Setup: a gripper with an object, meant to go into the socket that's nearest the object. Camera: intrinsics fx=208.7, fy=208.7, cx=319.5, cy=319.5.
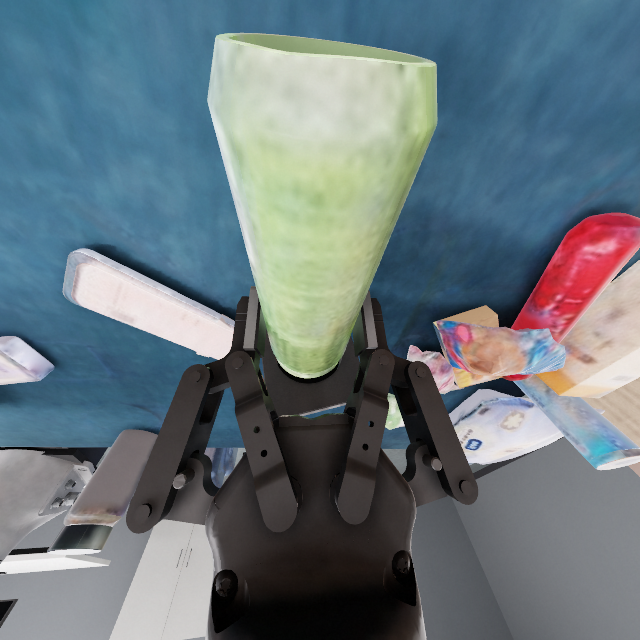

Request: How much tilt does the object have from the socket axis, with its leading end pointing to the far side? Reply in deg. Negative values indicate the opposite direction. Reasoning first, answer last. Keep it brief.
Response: Leading end at [308, 346]
50 mm back along its center line: [311, 308]
If it were straight, that would be at [310, 316]
The difference has a component of 8.2 px to the far side
At about 1.44 px/mm, that's 8.2 / 1.44 = 5.7 mm
Its rear end leans asin(5.7 / 50) = 7° that way, so its leading end points to the near side
So: -7

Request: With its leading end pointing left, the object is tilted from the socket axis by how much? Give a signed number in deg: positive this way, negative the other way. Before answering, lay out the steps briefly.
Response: Leading end at [308, 346]
50 mm back along its center line: [311, 308]
If it were straight, that would be at [310, 316]
The difference has a component of 0.0 px right
At about 1.66 px/mm, that's 0.0 / 1.66 = 0.0 mm
Its rear end leans asin(0.0 / 50) = 0° that way
So: 0

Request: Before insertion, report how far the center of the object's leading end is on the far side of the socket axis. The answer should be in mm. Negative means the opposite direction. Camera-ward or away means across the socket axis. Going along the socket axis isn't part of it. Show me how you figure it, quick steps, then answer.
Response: Leading end at [308, 346], socket at [309, 348]
Gap along the axis ≈ 21.7 mm
Pushed straight in, it lands at [307, 355]
Its miss has a component of 6.5 px to the near side
Scale that way ≈ 1.06 px/mm
Offset = 6.5 / 1.06 = 6.1 mm
So: -6.1

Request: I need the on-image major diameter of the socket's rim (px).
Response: 68 px

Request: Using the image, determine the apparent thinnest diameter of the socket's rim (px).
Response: 64 px

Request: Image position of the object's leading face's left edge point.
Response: [275, 344]

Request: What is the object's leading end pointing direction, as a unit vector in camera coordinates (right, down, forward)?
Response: [-0.08, 0.57, 0.82]

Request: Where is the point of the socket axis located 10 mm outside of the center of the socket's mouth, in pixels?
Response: [309, 344]
